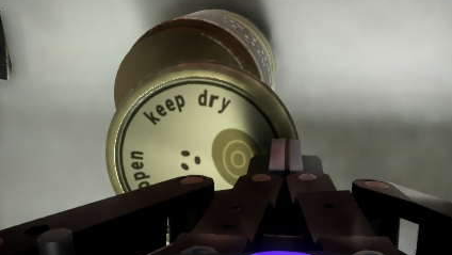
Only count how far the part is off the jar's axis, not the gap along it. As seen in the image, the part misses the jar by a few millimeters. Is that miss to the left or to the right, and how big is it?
To the right, 21.8 mm

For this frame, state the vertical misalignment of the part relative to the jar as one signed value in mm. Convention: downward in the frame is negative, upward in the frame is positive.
-8.7 mm

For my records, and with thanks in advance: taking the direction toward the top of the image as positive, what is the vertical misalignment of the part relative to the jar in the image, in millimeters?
-8.7 mm

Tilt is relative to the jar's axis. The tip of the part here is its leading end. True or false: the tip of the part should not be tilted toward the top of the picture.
False

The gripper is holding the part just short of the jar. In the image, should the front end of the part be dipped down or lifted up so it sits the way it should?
up

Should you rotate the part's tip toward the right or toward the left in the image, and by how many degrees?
Toward the right, 3°
